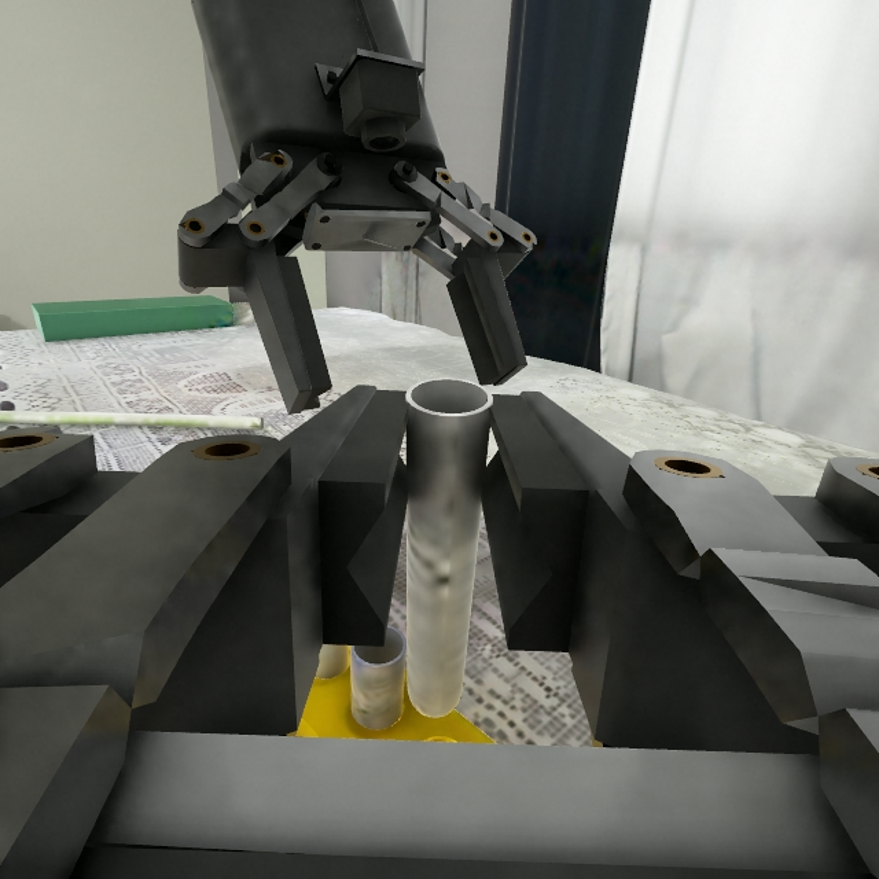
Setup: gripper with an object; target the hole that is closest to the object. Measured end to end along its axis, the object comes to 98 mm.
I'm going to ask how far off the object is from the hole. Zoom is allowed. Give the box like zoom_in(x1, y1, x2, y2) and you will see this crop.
zoom_in(230, 470, 610, 850)
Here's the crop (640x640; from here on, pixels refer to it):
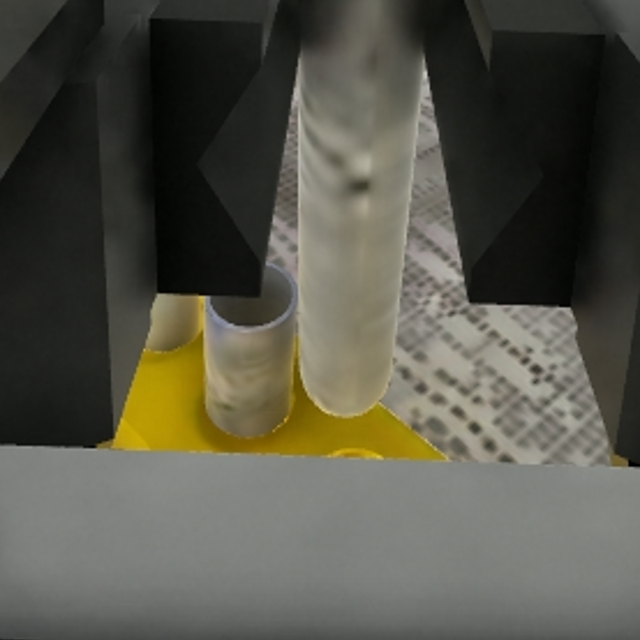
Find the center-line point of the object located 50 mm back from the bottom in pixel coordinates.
(355, 176)
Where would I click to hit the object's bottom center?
(344, 384)
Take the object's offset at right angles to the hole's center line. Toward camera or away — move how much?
7 mm toward the camera.
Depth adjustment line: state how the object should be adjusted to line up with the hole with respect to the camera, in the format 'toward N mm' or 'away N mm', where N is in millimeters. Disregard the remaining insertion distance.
toward 7 mm
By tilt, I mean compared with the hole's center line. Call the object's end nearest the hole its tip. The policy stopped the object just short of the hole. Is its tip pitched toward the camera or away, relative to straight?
Its tip is pitched away from the camera.
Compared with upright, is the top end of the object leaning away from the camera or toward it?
toward
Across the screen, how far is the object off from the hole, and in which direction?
3 mm to the left
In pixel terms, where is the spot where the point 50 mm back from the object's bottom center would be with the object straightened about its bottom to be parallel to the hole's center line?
(360, 144)
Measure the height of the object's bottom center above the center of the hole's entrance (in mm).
18 mm
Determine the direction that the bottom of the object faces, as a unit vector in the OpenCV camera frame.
[-0.04, 0.86, 0.51]
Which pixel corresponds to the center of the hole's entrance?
(355, 493)
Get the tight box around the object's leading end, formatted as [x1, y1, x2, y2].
[306, 350, 382, 421]
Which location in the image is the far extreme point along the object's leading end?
(347, 350)
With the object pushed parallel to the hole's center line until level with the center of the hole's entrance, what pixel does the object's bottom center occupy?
(340, 455)
